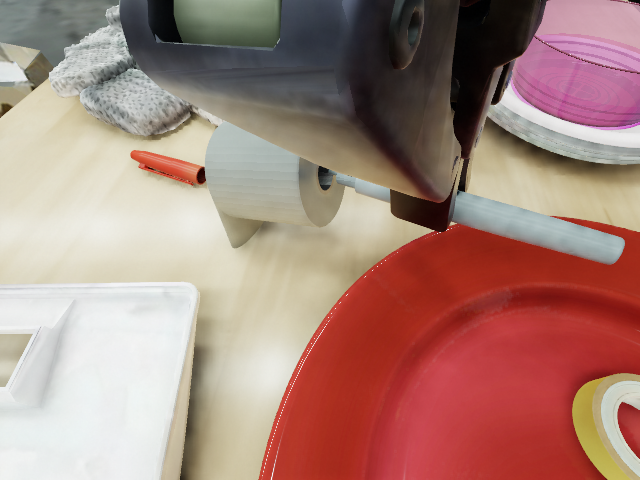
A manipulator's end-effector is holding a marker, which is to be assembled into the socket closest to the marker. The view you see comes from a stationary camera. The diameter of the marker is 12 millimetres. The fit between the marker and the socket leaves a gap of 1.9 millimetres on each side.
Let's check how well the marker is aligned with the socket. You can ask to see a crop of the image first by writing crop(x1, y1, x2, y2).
crop(290, 120, 390, 220)
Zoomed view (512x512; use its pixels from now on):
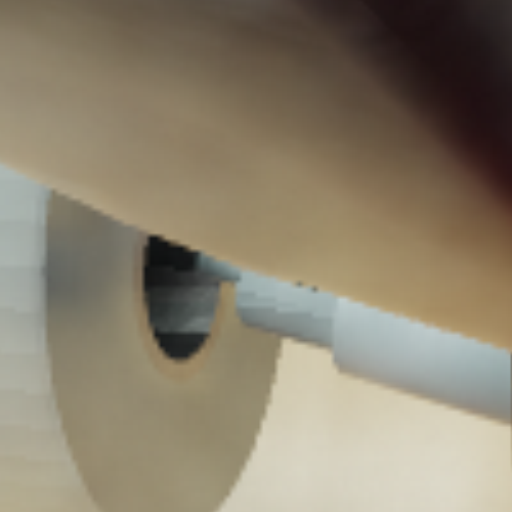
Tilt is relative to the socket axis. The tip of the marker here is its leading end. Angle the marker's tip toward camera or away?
toward
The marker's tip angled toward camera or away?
away
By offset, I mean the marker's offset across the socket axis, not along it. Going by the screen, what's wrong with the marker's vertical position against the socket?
It's high
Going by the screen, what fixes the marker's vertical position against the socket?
Bring it lower
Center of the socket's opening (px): (184, 270)
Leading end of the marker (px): (197, 259)
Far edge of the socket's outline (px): (221, 271)
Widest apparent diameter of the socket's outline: 184 px
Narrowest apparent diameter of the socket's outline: 78 px
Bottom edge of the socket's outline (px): (181, 361)
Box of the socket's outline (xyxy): [143, 178, 221, 361]
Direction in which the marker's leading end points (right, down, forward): [-0.83, -0.33, 0.45]
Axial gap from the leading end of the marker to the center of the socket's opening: 1 mm
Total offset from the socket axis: 1 mm
